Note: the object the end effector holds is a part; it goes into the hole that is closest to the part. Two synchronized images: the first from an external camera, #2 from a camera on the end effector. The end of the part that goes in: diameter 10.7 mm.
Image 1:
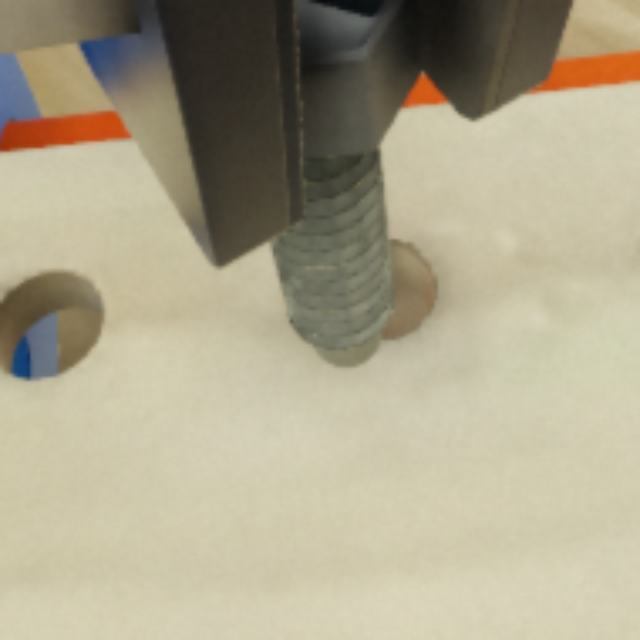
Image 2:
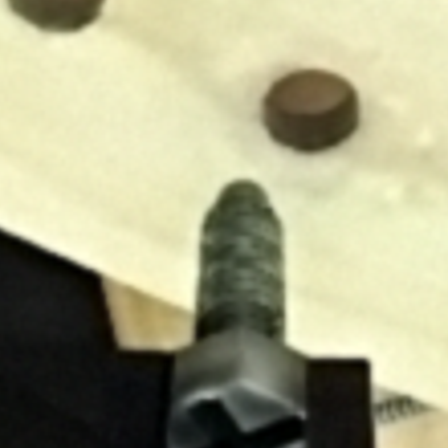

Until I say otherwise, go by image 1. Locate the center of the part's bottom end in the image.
x=347, y=338

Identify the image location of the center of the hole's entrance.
x=377, y=285

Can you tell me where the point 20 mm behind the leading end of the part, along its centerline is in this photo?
x=328, y=230

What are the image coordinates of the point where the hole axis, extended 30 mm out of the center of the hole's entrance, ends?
x=374, y=140

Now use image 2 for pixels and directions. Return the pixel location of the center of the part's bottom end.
x=242, y=200

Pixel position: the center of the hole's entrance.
x=310, y=112

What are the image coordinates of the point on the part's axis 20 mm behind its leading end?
x=240, y=283

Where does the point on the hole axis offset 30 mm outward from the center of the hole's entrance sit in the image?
x=320, y=242

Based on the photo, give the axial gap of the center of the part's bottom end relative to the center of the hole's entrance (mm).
10.8

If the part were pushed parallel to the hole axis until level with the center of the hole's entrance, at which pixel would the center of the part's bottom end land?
x=243, y=156

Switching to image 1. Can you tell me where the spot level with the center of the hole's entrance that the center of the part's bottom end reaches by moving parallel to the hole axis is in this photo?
x=350, y=379

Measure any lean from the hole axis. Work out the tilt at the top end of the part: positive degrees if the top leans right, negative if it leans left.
-2.9°

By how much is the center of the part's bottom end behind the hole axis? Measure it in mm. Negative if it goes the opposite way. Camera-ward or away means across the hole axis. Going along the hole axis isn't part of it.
-11.8

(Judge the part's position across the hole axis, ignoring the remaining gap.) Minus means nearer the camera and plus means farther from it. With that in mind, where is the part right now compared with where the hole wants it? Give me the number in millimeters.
-11.8 mm

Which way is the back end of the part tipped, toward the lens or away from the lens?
Away from the lens
